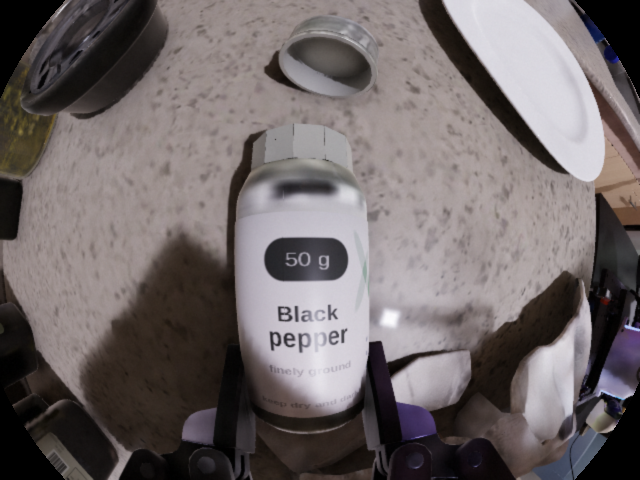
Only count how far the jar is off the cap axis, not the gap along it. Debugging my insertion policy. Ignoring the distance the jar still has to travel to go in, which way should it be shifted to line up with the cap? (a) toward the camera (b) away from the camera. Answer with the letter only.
a
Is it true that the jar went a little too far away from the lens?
Yes
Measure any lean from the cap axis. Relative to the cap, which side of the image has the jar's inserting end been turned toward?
Left
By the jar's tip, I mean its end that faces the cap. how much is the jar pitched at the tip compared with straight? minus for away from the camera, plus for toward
-7°
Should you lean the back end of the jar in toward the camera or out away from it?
away
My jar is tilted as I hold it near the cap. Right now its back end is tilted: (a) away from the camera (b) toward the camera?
b
